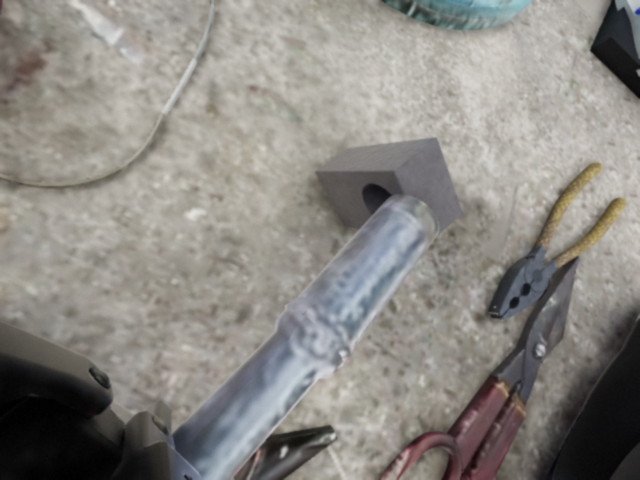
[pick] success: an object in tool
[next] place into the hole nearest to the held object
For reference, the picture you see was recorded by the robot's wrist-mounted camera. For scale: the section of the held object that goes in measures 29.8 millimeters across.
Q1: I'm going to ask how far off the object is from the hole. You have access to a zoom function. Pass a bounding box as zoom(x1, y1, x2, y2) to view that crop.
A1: zoom(240, 120, 590, 470)
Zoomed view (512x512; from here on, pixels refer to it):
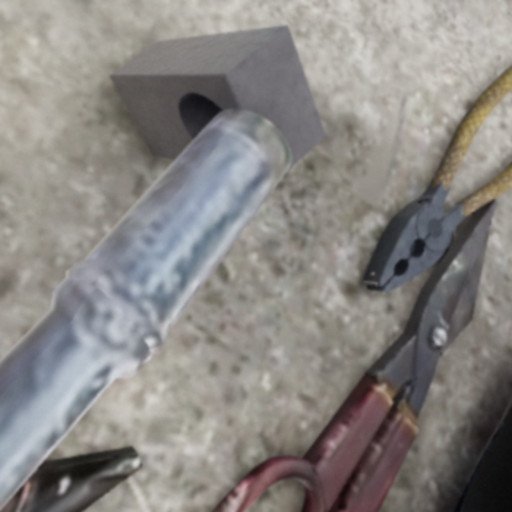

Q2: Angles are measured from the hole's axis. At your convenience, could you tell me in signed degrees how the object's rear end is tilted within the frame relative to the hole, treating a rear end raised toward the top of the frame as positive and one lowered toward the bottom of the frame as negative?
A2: -8°

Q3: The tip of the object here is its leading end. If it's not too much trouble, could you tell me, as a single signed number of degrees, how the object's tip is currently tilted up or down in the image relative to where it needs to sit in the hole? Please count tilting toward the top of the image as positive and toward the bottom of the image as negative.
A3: +8°

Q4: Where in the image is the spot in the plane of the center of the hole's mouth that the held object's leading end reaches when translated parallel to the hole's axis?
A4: [256, 138]

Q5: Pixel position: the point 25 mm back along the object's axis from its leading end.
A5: [208, 194]

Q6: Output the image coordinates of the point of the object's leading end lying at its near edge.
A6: [274, 124]

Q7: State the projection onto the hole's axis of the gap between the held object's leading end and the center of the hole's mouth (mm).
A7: 4 mm

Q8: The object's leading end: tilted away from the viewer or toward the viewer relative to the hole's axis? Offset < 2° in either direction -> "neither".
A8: Away

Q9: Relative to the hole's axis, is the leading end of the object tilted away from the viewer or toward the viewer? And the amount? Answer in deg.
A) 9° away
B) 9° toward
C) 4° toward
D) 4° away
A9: A

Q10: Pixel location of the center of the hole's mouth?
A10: [207, 127]

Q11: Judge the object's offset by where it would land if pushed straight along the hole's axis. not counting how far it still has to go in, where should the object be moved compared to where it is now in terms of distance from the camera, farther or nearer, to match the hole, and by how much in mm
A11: farther, 20 mm

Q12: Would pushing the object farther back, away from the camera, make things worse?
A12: No

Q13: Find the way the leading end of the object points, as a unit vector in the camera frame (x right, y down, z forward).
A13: [0.62, -0.65, 0.44]
